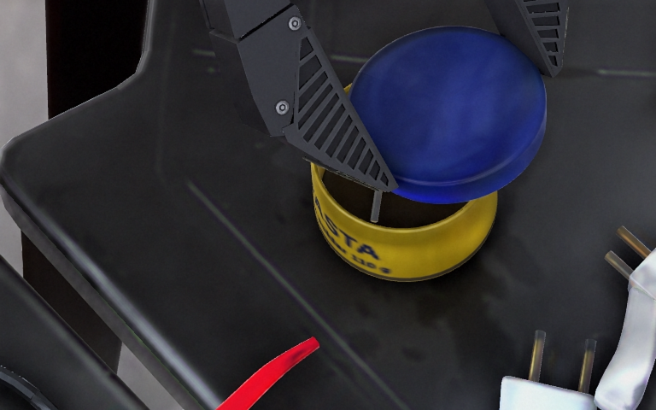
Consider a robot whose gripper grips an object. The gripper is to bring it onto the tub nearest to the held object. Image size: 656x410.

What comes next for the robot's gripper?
Tilt the object's upper end 8 degrees right and 8 degrees to the near side, pivoting on its leading end. Shift the object 16 mm left and 1 mm to the near side. Then slide it straight on.

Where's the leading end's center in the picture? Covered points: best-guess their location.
(449, 126)

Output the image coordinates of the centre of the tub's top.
(402, 149)

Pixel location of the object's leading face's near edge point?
(447, 206)

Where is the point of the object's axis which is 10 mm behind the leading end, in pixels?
(446, 109)

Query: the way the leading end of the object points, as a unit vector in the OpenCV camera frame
[0.16, 0.58, 0.80]

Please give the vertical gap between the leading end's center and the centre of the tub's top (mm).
15 mm

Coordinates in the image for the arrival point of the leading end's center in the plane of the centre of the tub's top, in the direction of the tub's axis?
(448, 147)
